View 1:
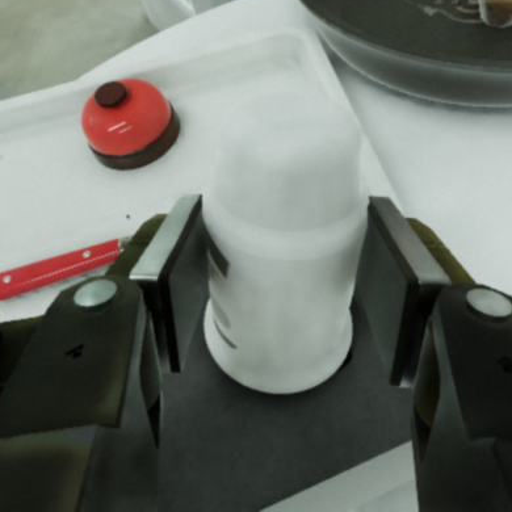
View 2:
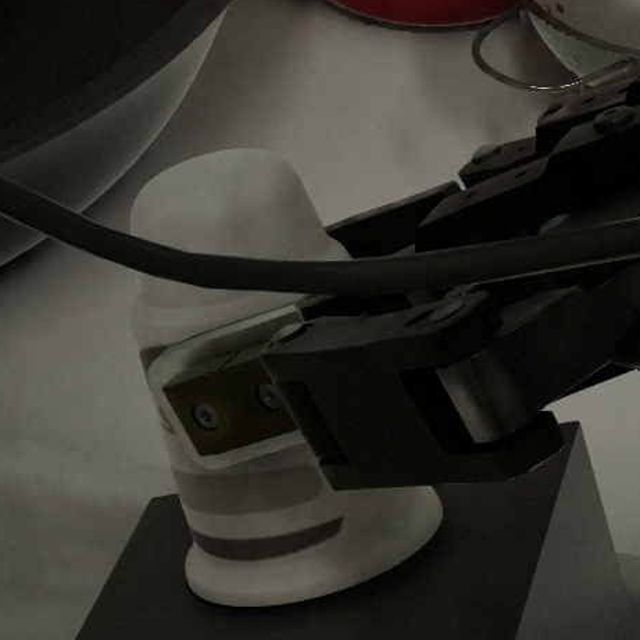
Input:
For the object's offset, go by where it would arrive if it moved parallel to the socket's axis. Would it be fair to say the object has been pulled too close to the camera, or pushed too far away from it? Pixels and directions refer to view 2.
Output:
pulled
